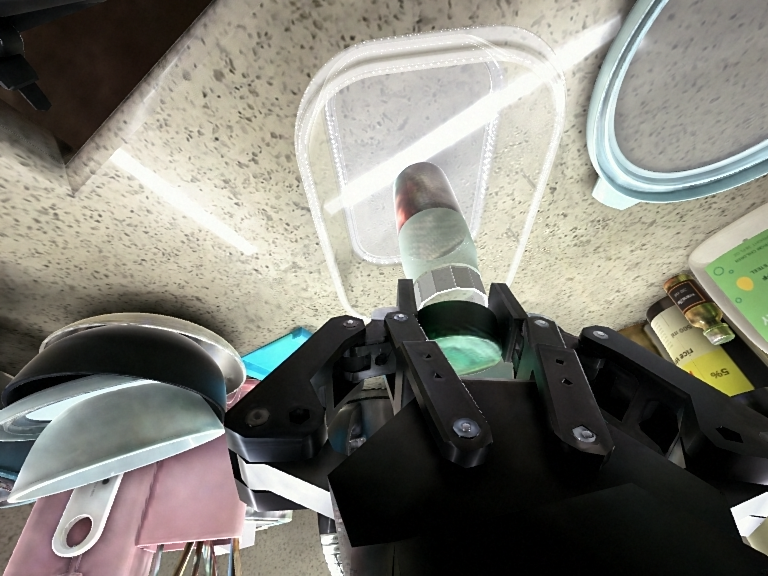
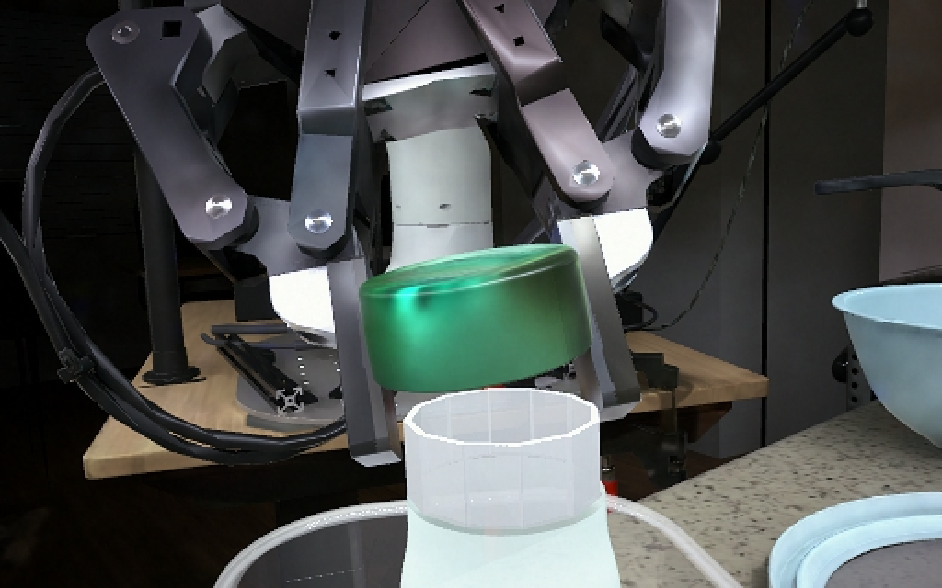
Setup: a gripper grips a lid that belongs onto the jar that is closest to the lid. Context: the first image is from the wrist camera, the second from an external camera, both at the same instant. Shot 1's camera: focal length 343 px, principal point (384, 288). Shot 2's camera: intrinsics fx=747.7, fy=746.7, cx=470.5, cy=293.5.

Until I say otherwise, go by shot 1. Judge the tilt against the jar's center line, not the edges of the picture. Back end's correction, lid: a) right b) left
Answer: a
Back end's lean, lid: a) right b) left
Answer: b
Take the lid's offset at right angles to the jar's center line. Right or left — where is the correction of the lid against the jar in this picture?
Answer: Right
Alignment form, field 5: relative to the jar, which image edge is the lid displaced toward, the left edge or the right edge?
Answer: Left edge
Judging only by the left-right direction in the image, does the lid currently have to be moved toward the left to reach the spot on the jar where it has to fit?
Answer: No
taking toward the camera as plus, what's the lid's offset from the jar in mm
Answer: +3 mm
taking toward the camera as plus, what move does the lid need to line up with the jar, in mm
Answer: -3 mm
